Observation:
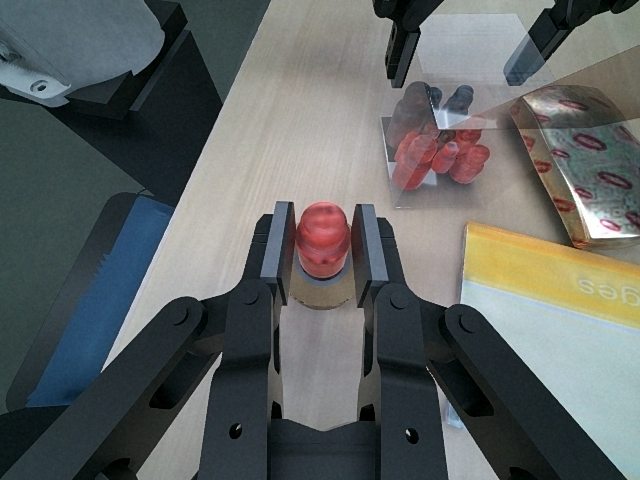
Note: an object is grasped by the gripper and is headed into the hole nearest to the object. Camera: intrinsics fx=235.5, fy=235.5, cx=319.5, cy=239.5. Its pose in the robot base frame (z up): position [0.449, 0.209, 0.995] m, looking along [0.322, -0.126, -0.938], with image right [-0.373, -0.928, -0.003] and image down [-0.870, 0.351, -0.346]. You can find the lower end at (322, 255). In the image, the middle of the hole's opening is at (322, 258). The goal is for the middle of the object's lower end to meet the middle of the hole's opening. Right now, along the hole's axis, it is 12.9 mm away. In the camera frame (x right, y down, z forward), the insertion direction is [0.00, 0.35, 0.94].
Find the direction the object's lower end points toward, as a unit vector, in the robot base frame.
[0.00, 0.01, -1.00]
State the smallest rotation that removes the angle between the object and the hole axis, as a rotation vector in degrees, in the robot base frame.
[0, 0, 0]
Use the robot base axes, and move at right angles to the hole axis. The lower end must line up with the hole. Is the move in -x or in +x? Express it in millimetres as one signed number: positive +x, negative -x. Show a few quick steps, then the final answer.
Move right ≈ 0.1 mm, along [-0.40, -0.92, 0.00]
Move away from the camera ≈ 1.7 mm, along [0.92, -0.40, 0.00]
x: 0.1 × -0.4 + 1.7 × 0.92 = 1.5 mm
=> +1.5
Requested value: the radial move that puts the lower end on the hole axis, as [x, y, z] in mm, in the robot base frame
[1.5, -0.8, 0.0]
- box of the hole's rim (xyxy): [299, 237, 344, 280]
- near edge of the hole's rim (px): (321, 281)
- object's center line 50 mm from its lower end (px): (323, 221)
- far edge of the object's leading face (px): (322, 234)
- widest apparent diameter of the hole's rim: 45 px
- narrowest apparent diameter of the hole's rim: 43 px
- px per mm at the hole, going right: 1.5
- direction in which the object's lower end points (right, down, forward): [0.00, 0.35, 0.94]
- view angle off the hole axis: 16 degrees
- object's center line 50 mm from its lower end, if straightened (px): (323, 222)
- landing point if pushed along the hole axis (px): (322, 260)
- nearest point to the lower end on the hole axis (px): (322, 252)
